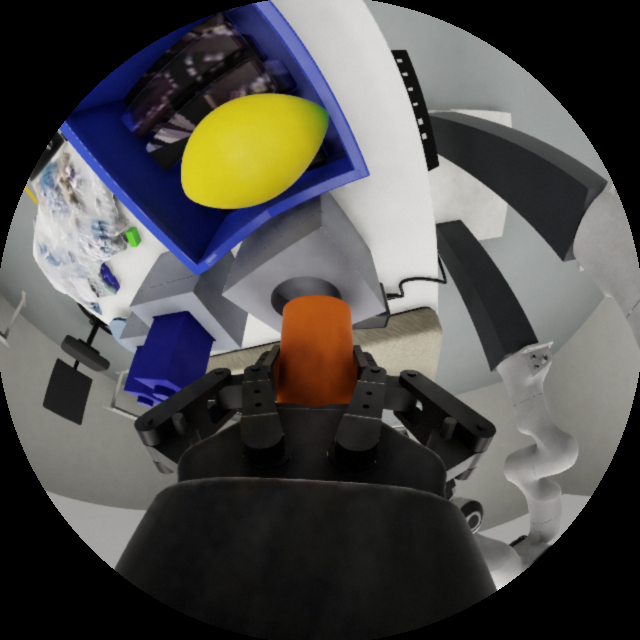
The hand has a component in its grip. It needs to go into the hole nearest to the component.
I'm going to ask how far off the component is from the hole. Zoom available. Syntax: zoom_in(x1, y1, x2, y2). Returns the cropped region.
zoom_in(210, 220, 420, 430)
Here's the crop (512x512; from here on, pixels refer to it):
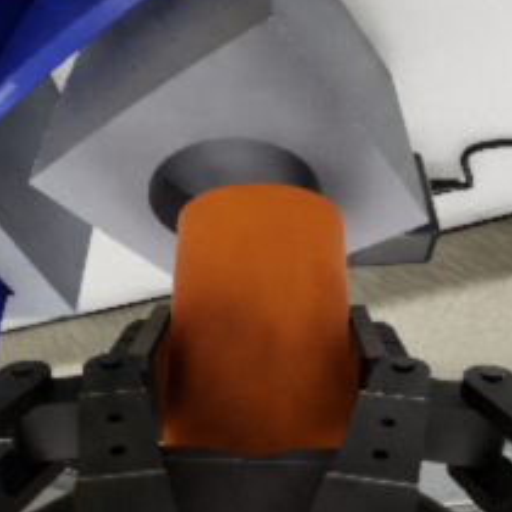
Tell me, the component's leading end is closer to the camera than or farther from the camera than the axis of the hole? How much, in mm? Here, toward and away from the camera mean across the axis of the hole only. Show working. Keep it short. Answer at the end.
Leading end at (261, 224), hole at (234, 201)
Gap along the axis ≈ 9.1 mm
Pushed straight in, it lands at (261, 200)
Its miss has a component of 1.2 px closer to the camera
Scale that way ≈ 2.12 px/mm
Offset = 1.2 / 2.12 = 0.6 mm
=> 0.6 mm closer
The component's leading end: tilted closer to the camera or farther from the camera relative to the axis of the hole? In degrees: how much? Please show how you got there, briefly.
If it were straight, the component would be seen about 52° from end-on
It's seen about 63° from end-on
Its tail end leans 63 - 52 = 11° farther from the camera, so its leading end points closer to the camera
=> 11° closer
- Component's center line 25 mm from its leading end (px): (260, 306)
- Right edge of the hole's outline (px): (321, 203)
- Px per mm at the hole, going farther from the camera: 2.1
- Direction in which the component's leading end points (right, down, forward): [0.01, -0.91, 0.42]
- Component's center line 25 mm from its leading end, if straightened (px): (261, 299)
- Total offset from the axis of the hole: 8.0 mm
